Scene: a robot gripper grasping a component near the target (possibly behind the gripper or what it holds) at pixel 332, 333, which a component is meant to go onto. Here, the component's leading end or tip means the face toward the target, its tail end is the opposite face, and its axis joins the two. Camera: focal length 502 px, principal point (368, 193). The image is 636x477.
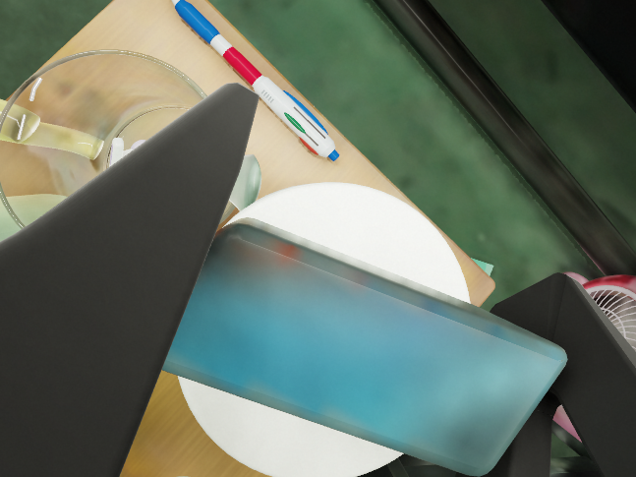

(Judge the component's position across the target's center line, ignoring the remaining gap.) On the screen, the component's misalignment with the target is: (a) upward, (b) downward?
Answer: (a) upward

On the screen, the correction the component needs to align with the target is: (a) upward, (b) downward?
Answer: (b) downward

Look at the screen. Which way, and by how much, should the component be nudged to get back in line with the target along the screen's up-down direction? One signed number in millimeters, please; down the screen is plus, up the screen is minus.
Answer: +16.0 mm

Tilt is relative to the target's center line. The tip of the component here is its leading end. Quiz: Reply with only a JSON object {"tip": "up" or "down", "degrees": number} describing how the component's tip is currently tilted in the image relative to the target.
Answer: {"tip": "down", "degrees": 2}

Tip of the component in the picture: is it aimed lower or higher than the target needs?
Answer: lower

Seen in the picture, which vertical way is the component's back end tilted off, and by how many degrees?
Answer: Up, 2°

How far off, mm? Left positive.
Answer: 5.8 mm

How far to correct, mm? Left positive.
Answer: -5.8 mm
